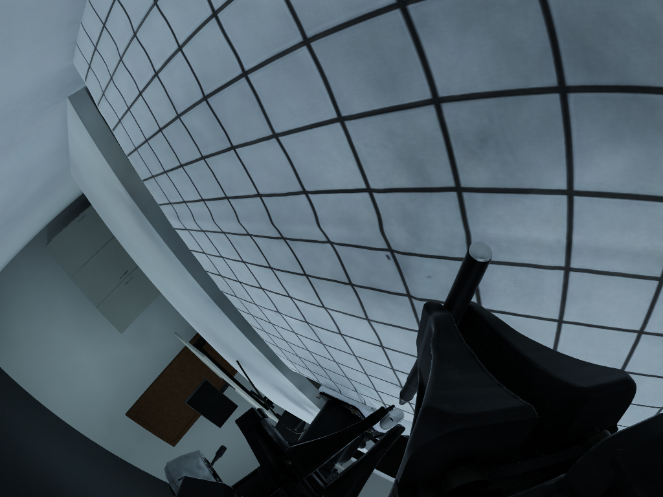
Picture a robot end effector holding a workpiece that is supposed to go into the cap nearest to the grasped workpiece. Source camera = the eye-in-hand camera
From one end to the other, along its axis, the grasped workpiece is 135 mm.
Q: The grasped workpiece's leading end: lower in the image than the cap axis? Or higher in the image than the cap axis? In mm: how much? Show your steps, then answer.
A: Leading end at [401, 402], cap at [396, 415]
Gap along the axis ≈ 4.3 mm
Pushed straight in, it lands at [400, 404]
Its miss has a component of 10.9 px toward the top of the picture
Scale that way ≈ 1.5 px/mm
Offset = 10.9 / 1.5 = 7.3 mm
=> 7.3 mm higher

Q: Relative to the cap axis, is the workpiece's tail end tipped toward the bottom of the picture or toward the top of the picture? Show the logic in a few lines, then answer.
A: Leading end at [401, 402]
50 mm back along its center line: [420, 370]
If it were straight, that would be at [423, 382]
The difference has a component of 12.4 px toward the top of the picture
At about 1.92 px/mm, that's 12.4 / 1.92 = 6.5 mm
Its tail end leans asin(6.5 / 50) = 7° that way, so its leading end points toward the bottom of the picture
=> Up

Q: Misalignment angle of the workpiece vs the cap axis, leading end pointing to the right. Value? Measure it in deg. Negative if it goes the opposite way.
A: 0

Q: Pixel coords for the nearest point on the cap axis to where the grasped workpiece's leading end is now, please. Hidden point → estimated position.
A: [398, 414]
